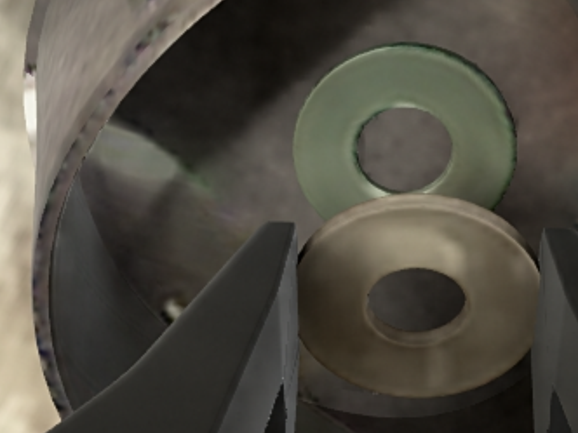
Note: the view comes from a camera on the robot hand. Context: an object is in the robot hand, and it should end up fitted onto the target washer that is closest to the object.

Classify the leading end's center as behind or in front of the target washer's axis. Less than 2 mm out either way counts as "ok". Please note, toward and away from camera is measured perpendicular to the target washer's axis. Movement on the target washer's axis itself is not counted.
ok
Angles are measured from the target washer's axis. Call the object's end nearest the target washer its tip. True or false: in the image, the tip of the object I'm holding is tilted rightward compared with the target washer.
True
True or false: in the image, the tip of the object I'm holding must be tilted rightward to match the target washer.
False
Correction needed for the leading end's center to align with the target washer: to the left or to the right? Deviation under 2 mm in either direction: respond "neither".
neither
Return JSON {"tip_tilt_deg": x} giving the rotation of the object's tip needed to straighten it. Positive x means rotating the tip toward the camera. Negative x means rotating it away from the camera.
{"tip_tilt_deg": -12}
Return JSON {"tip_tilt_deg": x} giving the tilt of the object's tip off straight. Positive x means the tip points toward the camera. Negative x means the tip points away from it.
{"tip_tilt_deg": 12}
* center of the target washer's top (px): (404,152)
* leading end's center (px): (416,293)
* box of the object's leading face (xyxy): [290, 191, 544, 384]
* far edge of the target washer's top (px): (410,253)
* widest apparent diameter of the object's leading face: 254 px
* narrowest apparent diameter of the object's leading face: 192 px
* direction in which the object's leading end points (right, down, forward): [0.05, -0.56, 0.83]
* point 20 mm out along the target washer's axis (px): (408,228)
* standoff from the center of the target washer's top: 33.3 mm
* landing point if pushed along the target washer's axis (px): (408,153)
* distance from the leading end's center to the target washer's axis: 0.5 mm
